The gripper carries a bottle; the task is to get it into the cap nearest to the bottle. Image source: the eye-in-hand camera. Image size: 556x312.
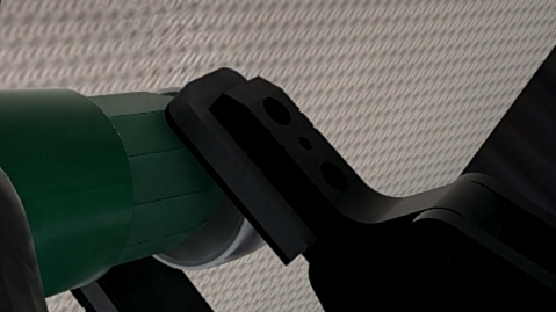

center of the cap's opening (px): (178,178)
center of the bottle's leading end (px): (170,166)
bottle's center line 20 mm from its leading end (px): (104,178)
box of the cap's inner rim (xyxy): [119, 97, 244, 260]
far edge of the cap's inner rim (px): (120,189)
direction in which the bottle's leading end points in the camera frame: [0.67, 0.00, 0.74]
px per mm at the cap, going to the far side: 3.6
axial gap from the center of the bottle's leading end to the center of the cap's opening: 2 mm
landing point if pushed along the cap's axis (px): (176,165)
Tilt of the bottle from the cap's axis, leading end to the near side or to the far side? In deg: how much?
0.2 deg to the far side
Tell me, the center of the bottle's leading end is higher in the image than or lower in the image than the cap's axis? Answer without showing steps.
higher
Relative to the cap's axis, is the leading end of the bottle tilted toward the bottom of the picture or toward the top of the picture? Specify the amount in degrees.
0.3 deg down
